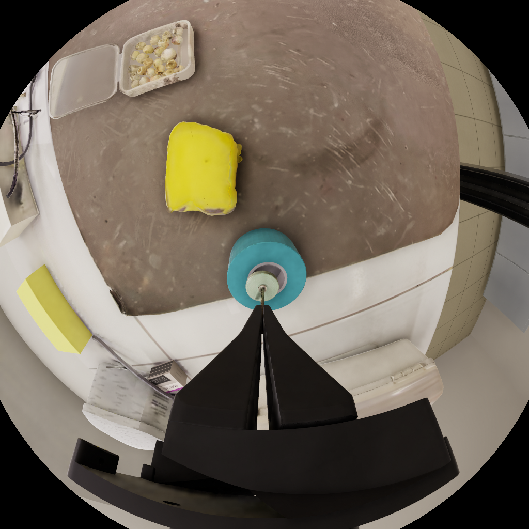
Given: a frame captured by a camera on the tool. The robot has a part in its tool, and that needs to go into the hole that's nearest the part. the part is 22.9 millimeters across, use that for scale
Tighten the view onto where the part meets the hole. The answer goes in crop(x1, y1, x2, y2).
crop(200, 240, 300, 340)
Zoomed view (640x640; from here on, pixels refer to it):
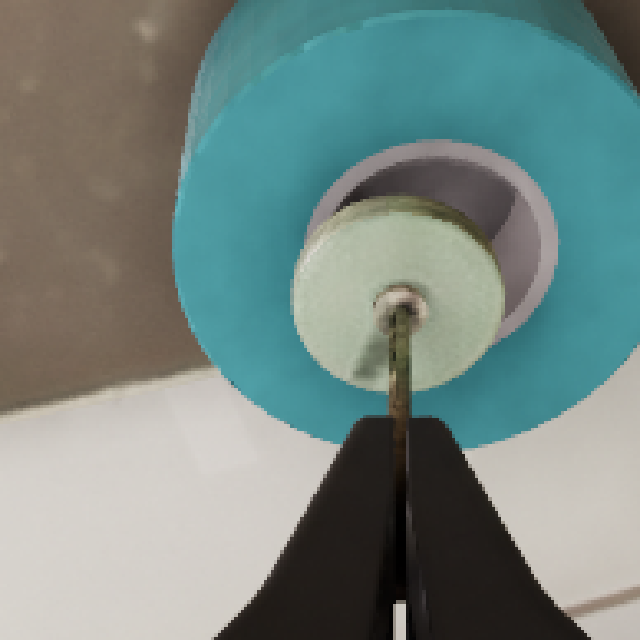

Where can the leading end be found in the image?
(397, 285)

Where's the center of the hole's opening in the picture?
(431, 256)

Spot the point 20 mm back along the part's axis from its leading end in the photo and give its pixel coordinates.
(407, 391)

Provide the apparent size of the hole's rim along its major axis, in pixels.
221 px

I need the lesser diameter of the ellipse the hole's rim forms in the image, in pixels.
189 px

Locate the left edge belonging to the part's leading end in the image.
(294, 301)

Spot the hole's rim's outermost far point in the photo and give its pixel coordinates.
(446, 346)

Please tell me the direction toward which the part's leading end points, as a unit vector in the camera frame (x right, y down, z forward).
[-0.06, -0.42, 0.90]

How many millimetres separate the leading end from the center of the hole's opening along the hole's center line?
5.4 mm

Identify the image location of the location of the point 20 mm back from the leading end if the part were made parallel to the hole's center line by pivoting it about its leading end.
(413, 394)

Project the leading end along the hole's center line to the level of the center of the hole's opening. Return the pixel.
(393, 259)

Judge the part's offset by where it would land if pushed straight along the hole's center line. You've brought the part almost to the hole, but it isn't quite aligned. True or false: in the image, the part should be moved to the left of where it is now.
False

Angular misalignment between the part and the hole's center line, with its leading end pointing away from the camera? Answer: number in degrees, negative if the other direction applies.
2

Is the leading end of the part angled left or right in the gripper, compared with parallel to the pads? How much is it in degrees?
Left, 3 deg
